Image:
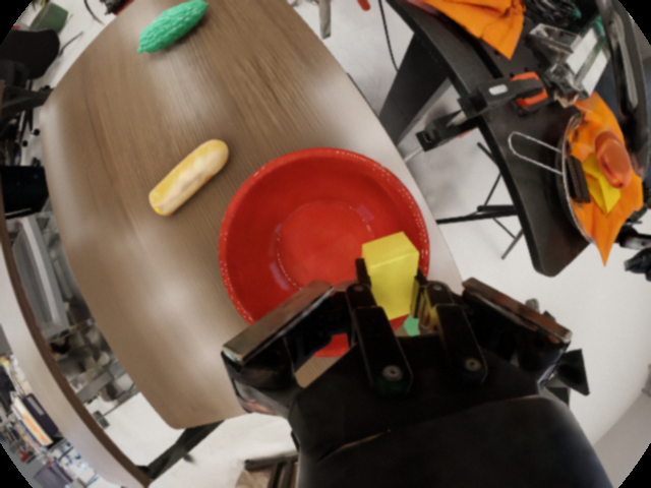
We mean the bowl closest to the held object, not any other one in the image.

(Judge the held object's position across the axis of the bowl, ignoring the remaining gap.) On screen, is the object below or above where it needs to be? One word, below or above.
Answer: below
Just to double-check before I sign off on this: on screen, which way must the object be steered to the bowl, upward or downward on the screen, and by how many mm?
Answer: Upward, 2 mm
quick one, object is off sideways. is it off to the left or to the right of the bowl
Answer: to the right
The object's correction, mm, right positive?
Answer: -42 mm
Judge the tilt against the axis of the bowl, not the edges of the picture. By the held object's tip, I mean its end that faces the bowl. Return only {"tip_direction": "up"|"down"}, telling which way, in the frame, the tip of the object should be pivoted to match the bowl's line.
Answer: {"tip_direction": "down"}
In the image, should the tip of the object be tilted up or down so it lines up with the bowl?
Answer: down
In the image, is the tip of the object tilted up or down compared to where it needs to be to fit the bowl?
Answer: up
